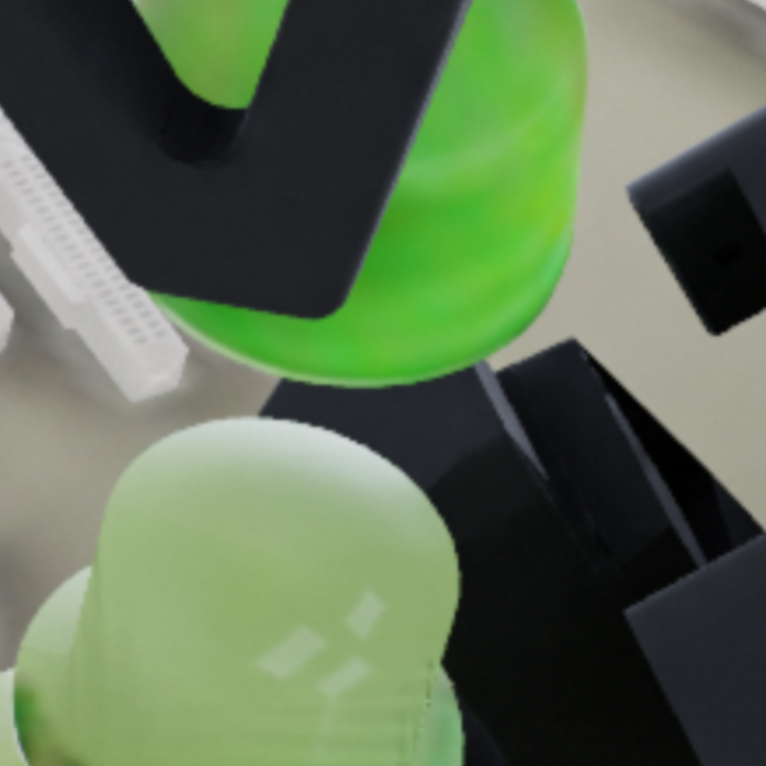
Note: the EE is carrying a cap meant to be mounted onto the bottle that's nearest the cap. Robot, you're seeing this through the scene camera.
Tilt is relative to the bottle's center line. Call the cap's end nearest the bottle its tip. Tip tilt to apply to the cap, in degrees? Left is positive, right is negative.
+6°
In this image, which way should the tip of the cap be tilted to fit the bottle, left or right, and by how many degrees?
Left, 6 degrees
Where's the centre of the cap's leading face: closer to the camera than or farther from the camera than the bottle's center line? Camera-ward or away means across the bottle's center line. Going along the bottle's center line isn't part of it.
Farther
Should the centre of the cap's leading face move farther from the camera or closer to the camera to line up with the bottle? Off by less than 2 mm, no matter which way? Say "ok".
Closer
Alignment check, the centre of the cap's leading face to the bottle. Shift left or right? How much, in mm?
Right, 2.4 mm
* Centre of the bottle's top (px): (281, 555)
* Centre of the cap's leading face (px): (341, 225)
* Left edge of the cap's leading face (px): (116, 178)
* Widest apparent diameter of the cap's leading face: 459 px
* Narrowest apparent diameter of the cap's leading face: 319 px
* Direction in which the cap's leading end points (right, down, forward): [-0.08, 0.69, 0.72]
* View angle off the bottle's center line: 42°
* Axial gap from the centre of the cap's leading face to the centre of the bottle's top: 24.4 mm
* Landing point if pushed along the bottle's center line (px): (269, 469)
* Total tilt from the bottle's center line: 6°
